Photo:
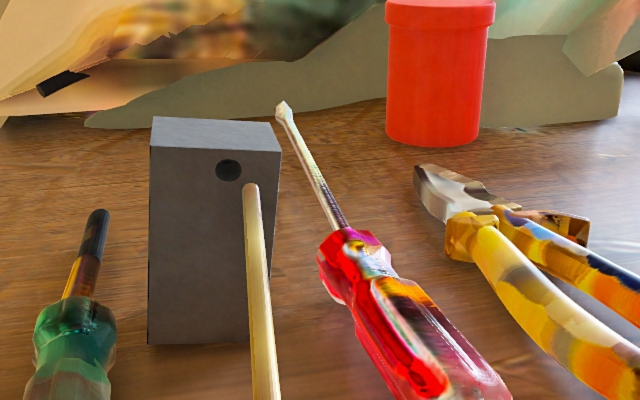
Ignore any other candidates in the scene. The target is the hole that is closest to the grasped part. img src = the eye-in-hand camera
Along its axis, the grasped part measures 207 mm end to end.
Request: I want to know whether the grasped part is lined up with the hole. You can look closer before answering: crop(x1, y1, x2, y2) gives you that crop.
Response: crop(180, 110, 310, 240)
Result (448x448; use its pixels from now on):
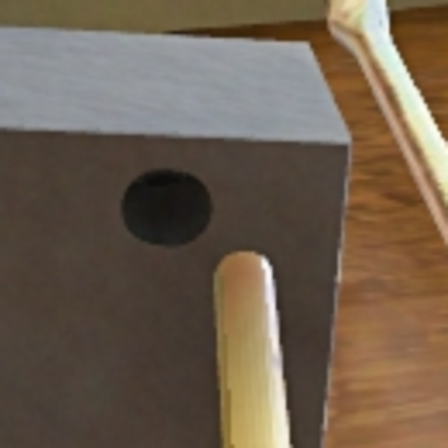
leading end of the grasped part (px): (243, 275)
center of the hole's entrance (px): (167, 208)
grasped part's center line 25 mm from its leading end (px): (237, 437)
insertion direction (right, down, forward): [-0.19, -0.38, 0.90]
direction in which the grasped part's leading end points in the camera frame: [-0.08, -0.45, 0.89]
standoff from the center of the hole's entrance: 22.8 mm
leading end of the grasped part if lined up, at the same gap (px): (187, 309)
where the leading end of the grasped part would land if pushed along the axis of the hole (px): (217, 177)
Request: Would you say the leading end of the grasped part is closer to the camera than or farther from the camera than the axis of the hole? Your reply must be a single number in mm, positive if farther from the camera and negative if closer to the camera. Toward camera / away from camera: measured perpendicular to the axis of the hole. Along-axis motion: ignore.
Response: -1.8
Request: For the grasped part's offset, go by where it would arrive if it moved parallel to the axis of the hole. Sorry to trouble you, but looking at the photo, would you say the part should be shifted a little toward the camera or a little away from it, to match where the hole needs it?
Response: away
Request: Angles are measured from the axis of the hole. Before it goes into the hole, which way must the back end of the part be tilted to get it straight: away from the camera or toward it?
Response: The back end must be tilted 3° toward the camera.
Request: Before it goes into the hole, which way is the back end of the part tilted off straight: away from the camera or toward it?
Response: The back end is tilted 3° away from the camera.
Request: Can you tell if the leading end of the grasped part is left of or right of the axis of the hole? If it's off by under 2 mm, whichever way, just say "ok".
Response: right
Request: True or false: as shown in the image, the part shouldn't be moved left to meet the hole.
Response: False
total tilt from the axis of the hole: 8 degrees
